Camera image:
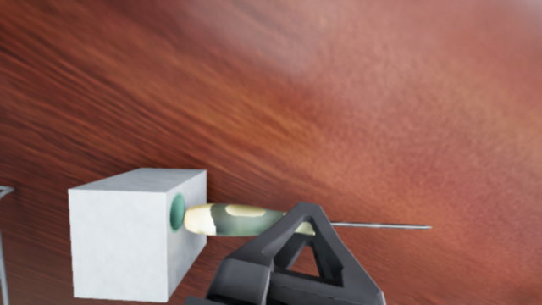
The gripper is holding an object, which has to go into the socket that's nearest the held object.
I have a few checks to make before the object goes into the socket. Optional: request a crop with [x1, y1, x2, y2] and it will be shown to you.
[150, 120, 330, 300]
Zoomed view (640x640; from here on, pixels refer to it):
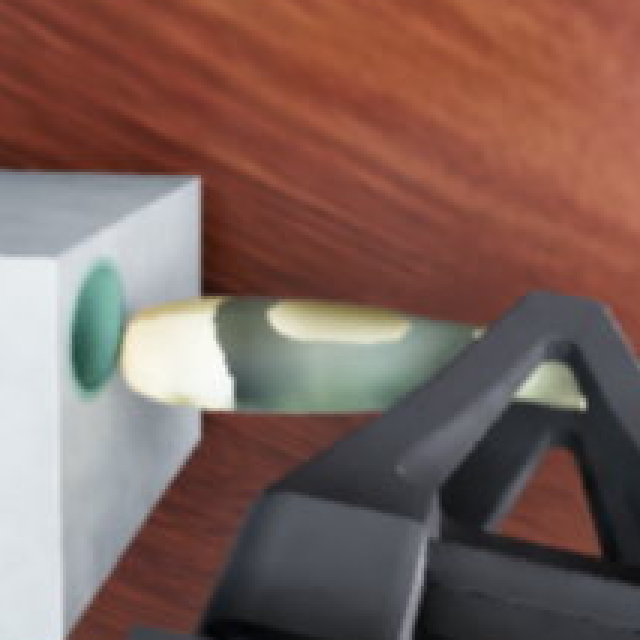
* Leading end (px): (127, 349)
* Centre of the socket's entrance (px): (98, 327)
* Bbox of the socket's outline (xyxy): [71, 264, 121, 391]
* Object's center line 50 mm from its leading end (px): (396, 358)
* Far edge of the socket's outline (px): (120, 329)
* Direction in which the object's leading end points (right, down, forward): [-1.00, -0.02, 0.04]
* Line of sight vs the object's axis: 71 degrees
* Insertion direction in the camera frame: [-1.00, -0.03, 0.05]
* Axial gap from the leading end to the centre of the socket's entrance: 1.1 mm
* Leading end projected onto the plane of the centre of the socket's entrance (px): (122, 349)

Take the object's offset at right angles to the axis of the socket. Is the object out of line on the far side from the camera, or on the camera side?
On the far side from the camera, 12.8 mm.

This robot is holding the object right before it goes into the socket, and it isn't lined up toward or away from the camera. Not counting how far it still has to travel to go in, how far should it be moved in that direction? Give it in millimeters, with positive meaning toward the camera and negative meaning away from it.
+12.8 mm

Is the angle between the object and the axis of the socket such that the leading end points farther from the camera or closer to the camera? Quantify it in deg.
Closer, 1 degree

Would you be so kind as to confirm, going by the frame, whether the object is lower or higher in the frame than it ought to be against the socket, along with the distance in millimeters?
Lower, 3.6 mm

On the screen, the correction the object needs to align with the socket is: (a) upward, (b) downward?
(a) upward
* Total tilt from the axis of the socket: 1 degree
